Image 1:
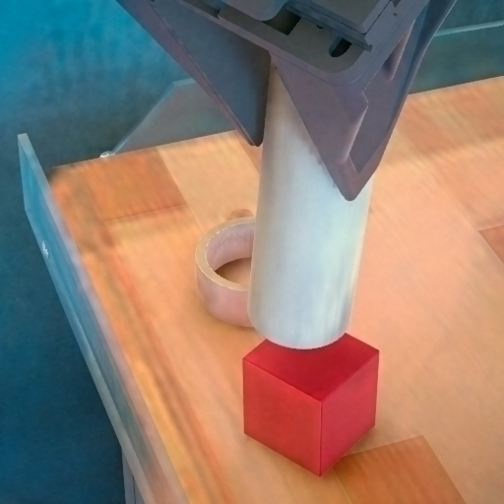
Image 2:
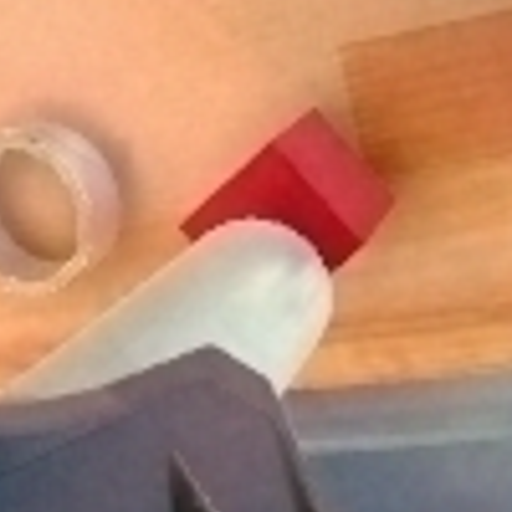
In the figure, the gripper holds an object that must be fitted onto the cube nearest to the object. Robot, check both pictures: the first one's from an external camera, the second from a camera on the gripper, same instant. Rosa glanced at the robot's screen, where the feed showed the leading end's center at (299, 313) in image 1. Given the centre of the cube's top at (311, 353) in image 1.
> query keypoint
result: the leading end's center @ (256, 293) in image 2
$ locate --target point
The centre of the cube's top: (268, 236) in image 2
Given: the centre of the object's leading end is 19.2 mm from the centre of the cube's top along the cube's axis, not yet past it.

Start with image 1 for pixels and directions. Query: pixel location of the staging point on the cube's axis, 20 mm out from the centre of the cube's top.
(312, 300)
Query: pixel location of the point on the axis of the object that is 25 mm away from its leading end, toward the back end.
(307, 245)
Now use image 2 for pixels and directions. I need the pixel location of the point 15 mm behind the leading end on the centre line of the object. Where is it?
(232, 318)
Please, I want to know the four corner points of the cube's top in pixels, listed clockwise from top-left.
(174, 226), (270, 138), (367, 245), (265, 328)
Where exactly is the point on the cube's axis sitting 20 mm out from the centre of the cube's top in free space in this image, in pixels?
(233, 269)
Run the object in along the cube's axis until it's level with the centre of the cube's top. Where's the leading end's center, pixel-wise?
(288, 259)
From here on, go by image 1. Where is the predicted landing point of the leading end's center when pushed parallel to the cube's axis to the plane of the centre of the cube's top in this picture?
(297, 364)
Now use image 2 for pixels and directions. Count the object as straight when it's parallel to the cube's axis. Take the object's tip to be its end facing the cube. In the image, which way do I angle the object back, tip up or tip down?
Tip up
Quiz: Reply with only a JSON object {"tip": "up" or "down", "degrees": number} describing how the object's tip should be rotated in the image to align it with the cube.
{"tip": "up", "degrees": 4}
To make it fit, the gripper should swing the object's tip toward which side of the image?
Right
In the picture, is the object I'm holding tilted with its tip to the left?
Yes
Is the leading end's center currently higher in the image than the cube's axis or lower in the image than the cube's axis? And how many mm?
4 mm lower
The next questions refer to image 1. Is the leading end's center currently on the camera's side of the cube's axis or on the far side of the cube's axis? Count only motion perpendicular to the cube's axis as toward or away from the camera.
camera's side
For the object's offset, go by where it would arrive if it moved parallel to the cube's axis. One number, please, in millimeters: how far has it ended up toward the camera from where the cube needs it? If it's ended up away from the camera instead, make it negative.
+5 mm
